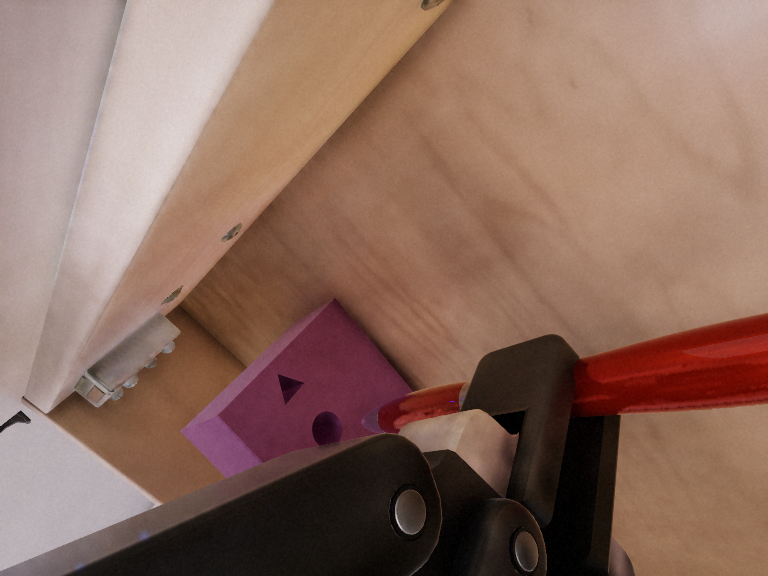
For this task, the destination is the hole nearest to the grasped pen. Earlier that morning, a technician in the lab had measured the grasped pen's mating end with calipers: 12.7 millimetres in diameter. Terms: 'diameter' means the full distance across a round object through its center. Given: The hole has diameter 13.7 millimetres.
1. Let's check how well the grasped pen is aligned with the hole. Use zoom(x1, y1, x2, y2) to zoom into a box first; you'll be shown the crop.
zoom(280, 350, 500, 570)
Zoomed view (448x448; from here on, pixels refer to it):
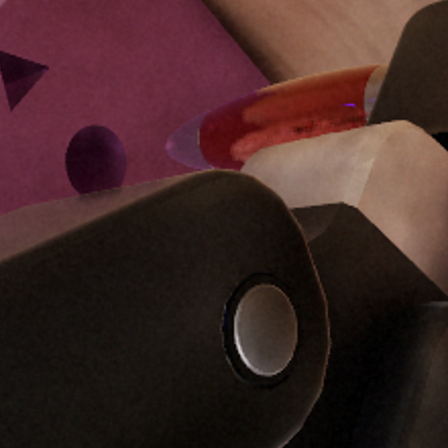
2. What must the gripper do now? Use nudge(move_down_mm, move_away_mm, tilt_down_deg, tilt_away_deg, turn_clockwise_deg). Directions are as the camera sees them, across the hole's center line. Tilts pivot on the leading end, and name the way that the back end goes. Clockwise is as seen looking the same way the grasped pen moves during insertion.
nudge(-0.5, -1.4, -2, 6, 0)
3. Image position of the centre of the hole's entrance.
[96, 162]
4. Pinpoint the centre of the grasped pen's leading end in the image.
[174, 147]
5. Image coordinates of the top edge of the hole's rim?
[90, 125]
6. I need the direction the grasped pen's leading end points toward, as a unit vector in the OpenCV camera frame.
[-0.56, 0.33, 0.76]
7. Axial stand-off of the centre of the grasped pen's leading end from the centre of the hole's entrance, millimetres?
22.4 mm
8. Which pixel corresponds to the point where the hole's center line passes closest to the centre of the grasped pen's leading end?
[167, 145]
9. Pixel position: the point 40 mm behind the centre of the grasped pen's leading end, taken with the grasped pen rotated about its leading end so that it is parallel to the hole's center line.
[346, 107]
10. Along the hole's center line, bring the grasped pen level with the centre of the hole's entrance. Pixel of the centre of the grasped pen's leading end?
[103, 163]
